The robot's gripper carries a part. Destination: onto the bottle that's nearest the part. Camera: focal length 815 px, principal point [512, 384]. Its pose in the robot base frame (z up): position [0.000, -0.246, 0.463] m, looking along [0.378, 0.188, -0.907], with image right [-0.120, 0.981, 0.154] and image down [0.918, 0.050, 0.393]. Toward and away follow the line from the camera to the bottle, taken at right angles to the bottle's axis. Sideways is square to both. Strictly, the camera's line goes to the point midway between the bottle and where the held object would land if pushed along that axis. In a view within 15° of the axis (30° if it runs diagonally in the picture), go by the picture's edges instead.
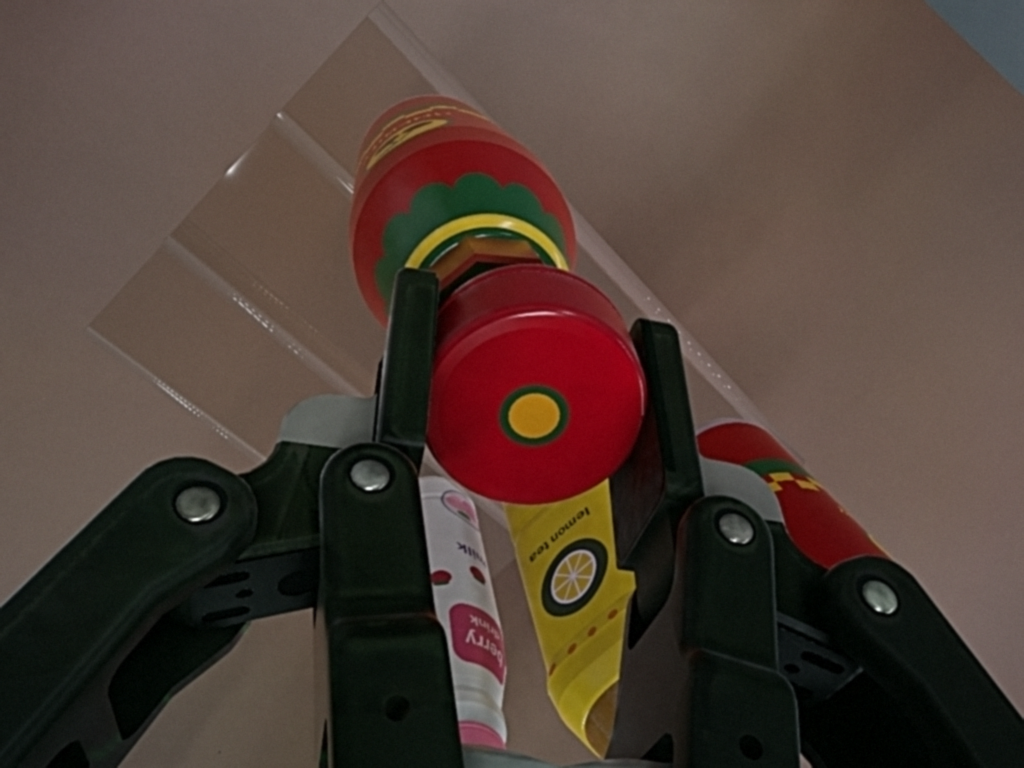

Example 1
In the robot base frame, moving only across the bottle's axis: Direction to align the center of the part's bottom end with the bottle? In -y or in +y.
-y

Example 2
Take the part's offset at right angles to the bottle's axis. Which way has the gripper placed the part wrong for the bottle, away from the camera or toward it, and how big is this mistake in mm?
Away from the camera, 2.6 mm.

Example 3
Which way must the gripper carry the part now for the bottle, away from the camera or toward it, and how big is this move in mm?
Toward the camera, 2.6 mm.

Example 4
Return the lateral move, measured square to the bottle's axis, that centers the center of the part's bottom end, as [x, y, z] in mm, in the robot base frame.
[-1.1, -3.3, 0.0]

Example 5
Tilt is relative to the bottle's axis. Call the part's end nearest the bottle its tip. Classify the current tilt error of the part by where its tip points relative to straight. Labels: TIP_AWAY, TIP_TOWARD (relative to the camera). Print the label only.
TIP_TOWARD

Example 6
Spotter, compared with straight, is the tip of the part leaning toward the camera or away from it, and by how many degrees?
Toward the camera, 1.7°

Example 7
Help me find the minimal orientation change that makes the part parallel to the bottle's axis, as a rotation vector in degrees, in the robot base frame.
[-5, -5, 0]

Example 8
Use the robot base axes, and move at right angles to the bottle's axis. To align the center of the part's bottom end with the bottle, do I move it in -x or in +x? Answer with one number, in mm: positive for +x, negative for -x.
-1.1

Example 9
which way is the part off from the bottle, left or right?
right

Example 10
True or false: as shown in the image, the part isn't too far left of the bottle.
True

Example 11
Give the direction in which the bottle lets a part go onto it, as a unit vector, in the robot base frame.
[0.00, 0.00, -1.00]
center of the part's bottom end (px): [525, 361]
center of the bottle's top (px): [498, 331]
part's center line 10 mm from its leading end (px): [530, 388]
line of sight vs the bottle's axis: 21.2°
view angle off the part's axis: 26.3°
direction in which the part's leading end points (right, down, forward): [-0.05, -0.46, 0.88]
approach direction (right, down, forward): [-0.15, -0.39, 0.91]
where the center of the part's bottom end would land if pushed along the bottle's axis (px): [515, 338]
